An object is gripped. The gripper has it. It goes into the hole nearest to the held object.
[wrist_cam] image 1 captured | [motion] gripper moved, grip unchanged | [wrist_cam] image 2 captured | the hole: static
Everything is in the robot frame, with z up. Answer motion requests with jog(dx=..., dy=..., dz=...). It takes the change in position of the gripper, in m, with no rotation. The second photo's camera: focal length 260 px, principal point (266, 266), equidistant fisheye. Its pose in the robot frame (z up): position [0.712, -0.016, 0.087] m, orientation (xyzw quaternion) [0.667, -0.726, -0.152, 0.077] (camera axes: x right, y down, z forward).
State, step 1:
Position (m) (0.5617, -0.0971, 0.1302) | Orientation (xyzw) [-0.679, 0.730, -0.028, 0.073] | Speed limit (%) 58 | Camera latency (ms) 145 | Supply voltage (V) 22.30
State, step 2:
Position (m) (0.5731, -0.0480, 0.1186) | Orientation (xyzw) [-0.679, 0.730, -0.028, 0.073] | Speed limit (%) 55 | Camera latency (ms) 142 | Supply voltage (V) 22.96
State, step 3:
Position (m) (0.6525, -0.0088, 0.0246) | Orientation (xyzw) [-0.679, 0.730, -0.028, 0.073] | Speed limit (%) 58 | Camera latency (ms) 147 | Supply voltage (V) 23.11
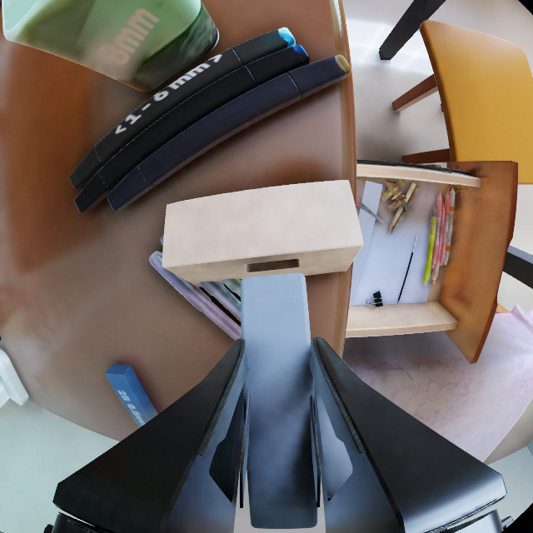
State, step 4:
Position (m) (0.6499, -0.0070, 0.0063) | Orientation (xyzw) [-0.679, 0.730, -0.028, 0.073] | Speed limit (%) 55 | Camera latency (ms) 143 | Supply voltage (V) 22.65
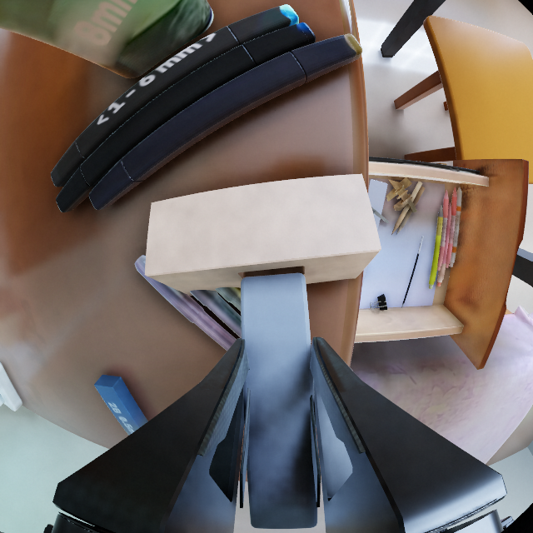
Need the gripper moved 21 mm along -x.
jog(dx=-0.0210, dy=0.0000, dz=0.0000)
